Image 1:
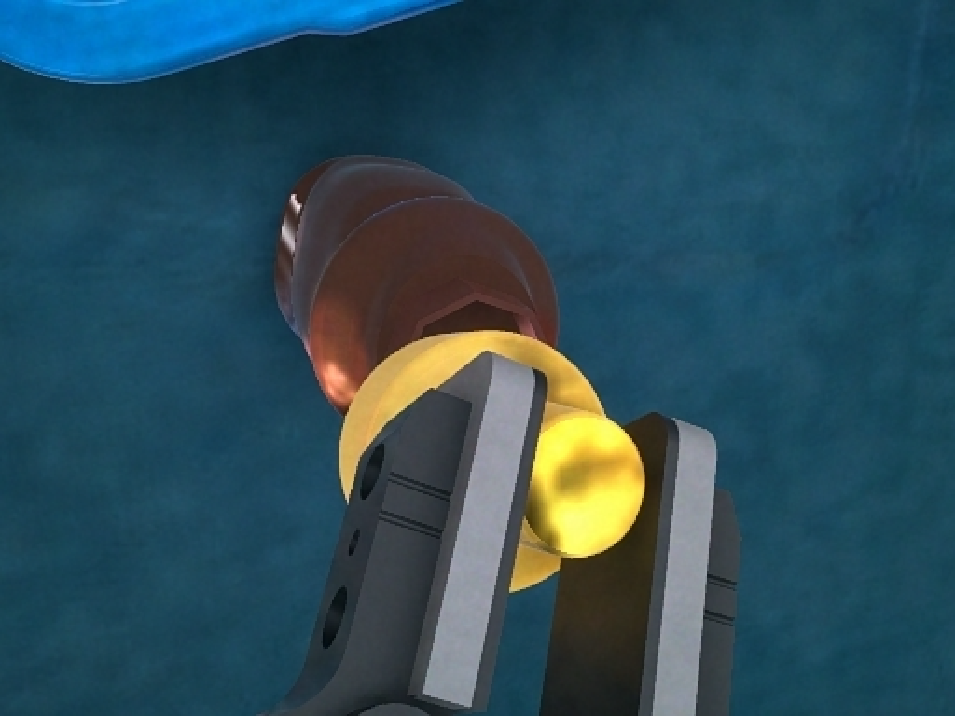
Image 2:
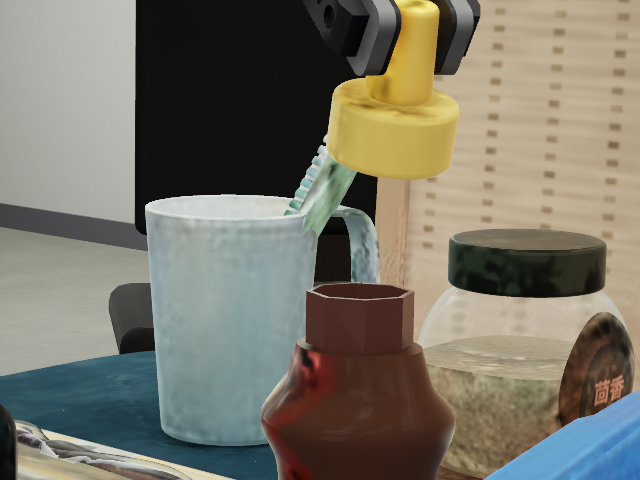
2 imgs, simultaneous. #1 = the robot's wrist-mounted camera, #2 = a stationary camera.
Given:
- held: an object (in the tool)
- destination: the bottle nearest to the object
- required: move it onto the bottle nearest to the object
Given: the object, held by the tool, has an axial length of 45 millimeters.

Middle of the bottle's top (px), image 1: (477, 373)
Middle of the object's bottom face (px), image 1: (454, 453)
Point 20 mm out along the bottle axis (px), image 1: (506, 405)
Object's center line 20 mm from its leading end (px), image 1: (501, 465)
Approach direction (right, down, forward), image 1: [-0.24, -0.25, 0.94]
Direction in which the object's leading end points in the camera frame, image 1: [-0.33, 0.00, 0.94]
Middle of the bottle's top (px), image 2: (360, 290)
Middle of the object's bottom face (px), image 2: (388, 158)
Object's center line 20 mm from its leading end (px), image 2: (397, 91)
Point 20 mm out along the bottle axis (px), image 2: (361, 219)
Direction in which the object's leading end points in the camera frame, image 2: [-0.12, 0.92, 0.38]
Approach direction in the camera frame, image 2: [-0.02, 0.99, 0.15]
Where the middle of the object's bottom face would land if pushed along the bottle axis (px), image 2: (385, 284)
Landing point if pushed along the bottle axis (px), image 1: (409, 387)

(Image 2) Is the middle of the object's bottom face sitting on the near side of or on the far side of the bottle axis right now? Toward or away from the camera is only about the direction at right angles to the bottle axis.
Far side

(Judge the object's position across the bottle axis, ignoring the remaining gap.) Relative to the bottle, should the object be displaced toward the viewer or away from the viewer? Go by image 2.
Toward the viewer

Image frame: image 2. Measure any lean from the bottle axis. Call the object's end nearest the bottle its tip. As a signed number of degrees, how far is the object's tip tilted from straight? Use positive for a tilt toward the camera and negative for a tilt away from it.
-14°

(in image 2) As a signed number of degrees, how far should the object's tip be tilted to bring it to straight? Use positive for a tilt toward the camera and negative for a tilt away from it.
+14°

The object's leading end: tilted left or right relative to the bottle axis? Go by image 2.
Left

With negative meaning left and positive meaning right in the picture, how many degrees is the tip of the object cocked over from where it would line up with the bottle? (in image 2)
-7°

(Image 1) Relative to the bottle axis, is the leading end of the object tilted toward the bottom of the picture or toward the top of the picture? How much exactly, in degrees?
Down, 14 degrees

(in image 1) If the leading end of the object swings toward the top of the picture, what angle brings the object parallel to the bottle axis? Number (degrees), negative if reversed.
14
